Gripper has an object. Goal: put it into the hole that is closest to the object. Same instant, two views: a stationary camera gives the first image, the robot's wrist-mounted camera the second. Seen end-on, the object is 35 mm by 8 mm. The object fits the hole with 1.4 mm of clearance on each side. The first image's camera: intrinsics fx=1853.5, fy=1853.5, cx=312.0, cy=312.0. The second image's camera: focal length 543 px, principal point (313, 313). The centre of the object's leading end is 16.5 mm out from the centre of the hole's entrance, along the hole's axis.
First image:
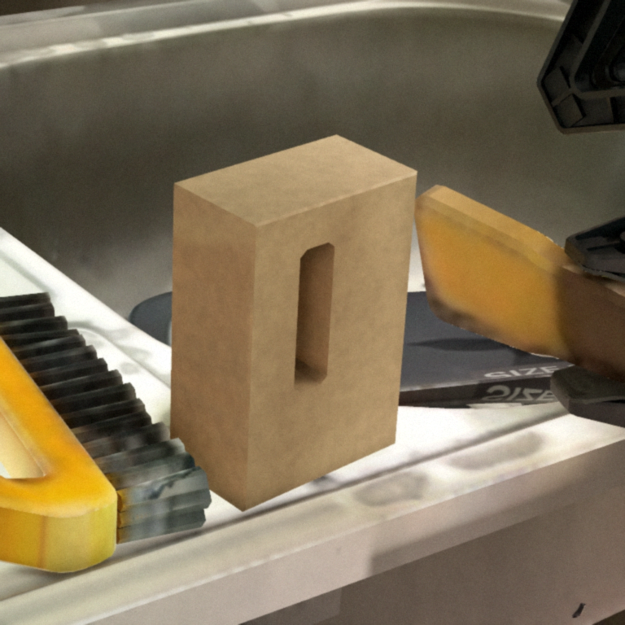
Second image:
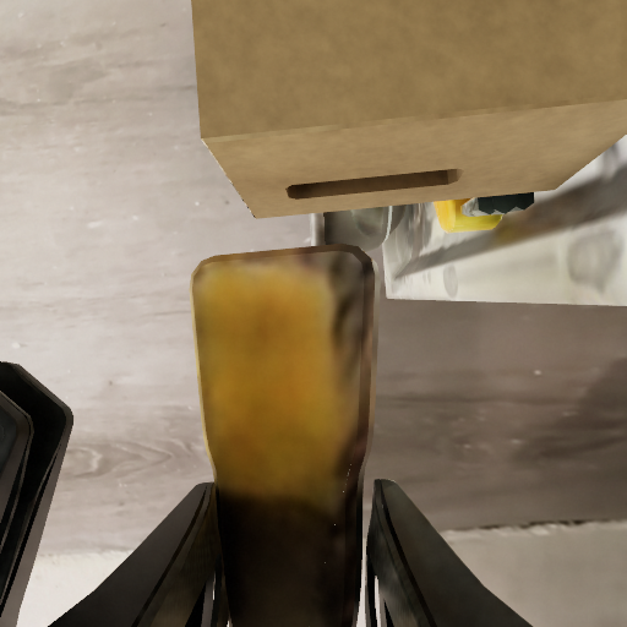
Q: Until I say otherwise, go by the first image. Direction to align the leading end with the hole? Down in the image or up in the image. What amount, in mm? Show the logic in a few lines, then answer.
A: Leading end at (427, 247), hole at (314, 318)
Gap along the axis ≈ 16.5 mm
Pushed straight in, it lands at (378, 223)
Its miss has a component of 114.0 px up in the image
Scale that way ≈ 4.25 px/mm
Offset = 114.0 / 4.25 = 26.8 mm
Answer: down, 26.8 mm
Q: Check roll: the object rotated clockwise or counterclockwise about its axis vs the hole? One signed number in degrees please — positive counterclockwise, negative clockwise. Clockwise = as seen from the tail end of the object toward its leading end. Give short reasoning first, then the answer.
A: Across its leading end, its midline runs from (419, 191) to (435, 301)
Matched to the hole, that would run from (431, 185) to (424, 307)
So it's rolled about 14° counterclockwise
Answer: +14
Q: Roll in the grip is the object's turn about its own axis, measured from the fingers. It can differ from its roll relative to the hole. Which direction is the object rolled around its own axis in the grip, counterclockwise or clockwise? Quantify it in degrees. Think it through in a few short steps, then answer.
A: Across its leading end, its midline runs from (419, 191) to (435, 301)
Square in the fingers, that would run from (434, 184) to (421, 308)
So it's rolled about 18° counterclockwise
Answer: counterclockwise, 18°
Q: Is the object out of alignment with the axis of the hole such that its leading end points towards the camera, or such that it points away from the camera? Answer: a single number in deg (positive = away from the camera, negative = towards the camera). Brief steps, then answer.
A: Leading end at (427, 247)
50 mm back along its center line: (595, 320)
If it were straight, that would be at (594, 328)
The difference has a component of 2.7 px towards the camera
At about 2.52 px/mm, that's 2.7 / 2.52 = 1.1 mm
Its tail end leans asin(1.1 / 50) = 1° that way, so its leading end points away from the camera
Answer: +1
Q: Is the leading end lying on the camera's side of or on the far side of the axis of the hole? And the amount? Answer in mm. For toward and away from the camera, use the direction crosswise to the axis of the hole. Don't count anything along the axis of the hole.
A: far side, 4.8 mm
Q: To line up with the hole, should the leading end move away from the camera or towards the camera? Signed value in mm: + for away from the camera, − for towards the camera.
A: -4.8
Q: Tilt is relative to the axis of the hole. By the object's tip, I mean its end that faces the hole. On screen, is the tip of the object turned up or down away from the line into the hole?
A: down
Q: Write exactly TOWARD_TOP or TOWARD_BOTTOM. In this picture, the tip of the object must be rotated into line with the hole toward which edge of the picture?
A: TOWARD_TOP
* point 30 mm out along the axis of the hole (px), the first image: (404, 368)
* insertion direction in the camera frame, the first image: [-0.67, -0.37, 0.64]
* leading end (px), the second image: (280, 251)
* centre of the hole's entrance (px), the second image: (373, 184)
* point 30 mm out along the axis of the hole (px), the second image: (386, 322)
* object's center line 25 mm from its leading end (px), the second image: (285, 390)
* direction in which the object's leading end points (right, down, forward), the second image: [-0.04, -1.00, 0.07]
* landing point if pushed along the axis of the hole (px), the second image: (273, 163)
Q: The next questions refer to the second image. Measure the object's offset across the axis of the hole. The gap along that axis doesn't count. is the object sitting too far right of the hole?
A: no
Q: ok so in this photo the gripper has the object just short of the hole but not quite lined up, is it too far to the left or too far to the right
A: too far to the left
